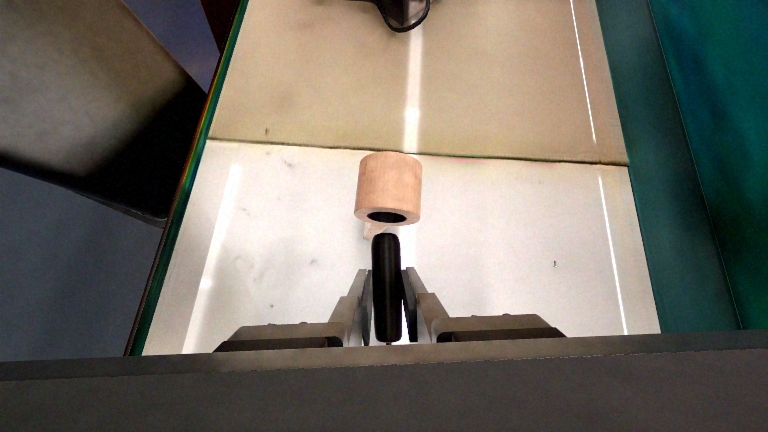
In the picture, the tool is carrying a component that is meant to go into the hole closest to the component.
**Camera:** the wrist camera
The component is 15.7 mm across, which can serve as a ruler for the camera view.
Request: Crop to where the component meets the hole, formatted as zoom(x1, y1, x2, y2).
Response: zoom(320, 190, 500, 370)
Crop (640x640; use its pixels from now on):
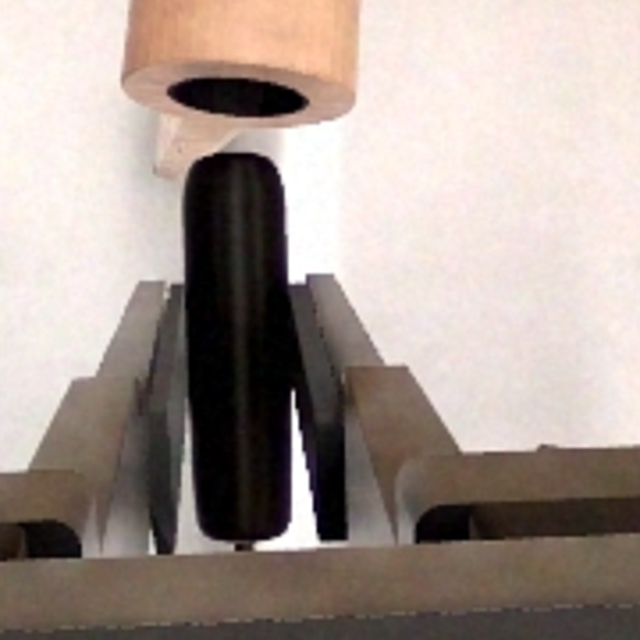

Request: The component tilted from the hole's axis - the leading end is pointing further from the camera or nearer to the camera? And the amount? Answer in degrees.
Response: 1° nearer

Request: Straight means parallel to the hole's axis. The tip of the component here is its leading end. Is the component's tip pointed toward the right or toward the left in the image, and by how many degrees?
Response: Toward the left, 6°

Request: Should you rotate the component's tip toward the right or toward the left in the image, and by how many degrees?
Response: Toward the right, 6°

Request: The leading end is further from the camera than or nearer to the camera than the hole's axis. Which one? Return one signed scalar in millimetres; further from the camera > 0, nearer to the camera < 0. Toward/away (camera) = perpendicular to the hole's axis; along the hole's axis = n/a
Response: -0.1

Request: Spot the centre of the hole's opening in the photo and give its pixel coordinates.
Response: [237, 98]

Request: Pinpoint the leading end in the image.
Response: [232, 157]

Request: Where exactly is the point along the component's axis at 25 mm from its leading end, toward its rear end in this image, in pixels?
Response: [237, 325]

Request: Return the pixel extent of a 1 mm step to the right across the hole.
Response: 6.4

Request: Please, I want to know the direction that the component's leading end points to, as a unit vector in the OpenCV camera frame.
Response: [-0.03, -0.96, 0.27]

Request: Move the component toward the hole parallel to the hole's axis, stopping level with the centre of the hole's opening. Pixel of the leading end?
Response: [237, 98]
